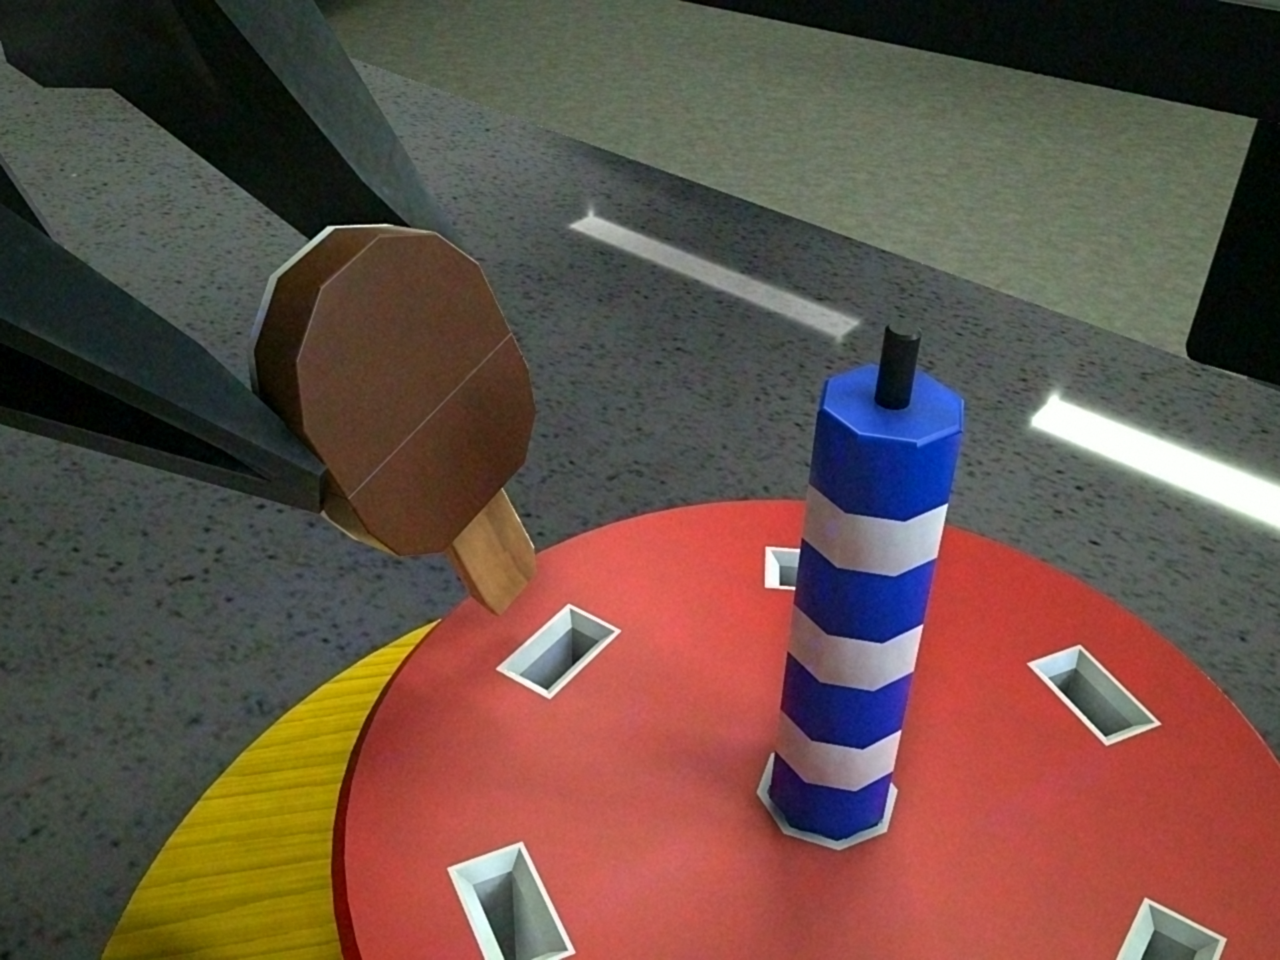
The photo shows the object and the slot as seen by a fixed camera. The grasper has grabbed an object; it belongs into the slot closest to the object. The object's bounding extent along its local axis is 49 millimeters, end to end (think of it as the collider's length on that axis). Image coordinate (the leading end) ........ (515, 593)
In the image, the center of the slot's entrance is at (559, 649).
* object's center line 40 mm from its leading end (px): (365, 329)
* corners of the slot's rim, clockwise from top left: (508, 667), (570, 612), (609, 631), (548, 689)
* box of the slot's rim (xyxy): [508, 612, 609, 689]
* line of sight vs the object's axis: 48 degrees
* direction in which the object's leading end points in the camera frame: [0.31, 0.70, 0.64]
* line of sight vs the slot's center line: 46 degrees
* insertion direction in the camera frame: [-0.03, 0.80, 0.60]
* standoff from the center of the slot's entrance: 6.2 mm
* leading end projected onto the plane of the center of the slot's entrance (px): (516, 632)

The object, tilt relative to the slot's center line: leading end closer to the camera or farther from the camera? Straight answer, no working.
farther

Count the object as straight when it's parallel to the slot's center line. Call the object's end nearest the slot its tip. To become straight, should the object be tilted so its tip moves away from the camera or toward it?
It should be tilted so its tip moves toward the camera.

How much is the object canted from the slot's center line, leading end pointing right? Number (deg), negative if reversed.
20

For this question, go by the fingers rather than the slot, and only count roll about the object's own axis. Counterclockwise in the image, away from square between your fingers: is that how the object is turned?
No

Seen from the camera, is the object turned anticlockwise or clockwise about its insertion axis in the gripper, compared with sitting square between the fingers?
Clockwise

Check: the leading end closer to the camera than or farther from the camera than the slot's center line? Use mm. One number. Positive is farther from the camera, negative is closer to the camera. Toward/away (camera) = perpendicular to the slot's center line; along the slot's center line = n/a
3.2

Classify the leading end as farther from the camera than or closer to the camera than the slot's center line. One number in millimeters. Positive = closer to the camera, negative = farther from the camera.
-3.2

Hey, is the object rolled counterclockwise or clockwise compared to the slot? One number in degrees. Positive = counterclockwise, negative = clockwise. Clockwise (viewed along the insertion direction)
-3
